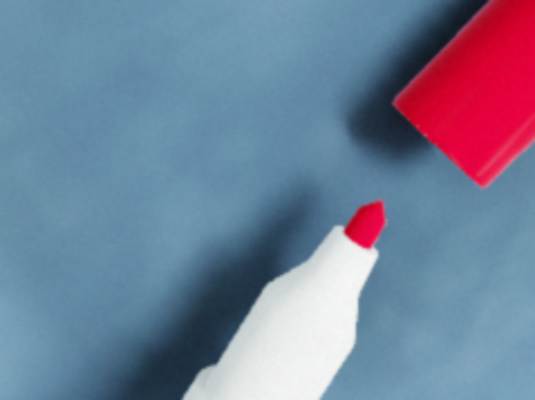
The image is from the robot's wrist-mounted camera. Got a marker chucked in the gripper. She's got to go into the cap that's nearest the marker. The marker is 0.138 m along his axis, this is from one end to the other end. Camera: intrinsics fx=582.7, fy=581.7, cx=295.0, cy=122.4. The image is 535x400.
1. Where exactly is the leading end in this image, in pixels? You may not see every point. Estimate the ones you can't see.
(382, 199)
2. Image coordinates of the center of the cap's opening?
(436, 145)
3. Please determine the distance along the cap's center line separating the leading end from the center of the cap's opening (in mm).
10
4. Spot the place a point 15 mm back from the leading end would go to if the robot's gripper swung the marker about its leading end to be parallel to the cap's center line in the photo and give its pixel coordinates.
(305, 277)
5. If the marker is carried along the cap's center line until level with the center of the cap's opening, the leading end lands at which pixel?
(436, 145)
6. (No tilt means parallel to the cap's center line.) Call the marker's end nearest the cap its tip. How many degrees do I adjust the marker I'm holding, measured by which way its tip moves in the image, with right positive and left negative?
12°
